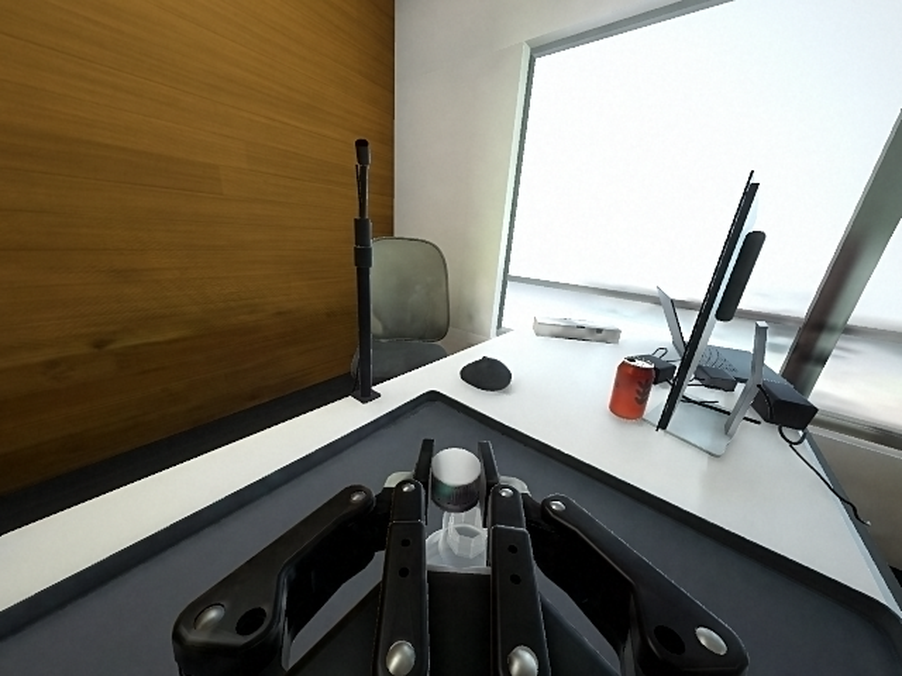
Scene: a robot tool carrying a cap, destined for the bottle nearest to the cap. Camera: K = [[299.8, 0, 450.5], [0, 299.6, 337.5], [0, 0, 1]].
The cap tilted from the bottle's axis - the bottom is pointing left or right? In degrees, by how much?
1° right

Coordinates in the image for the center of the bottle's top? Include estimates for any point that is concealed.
(468, 521)

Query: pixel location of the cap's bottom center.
(454, 490)

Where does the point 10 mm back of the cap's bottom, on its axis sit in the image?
(455, 474)

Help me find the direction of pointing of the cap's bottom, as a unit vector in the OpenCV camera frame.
[-0.05, 0.94, 0.34]

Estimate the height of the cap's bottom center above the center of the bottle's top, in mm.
20.7

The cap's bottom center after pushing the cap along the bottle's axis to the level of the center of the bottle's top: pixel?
(451, 520)

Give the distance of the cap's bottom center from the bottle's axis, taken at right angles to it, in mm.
9.1

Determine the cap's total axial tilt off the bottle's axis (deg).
1
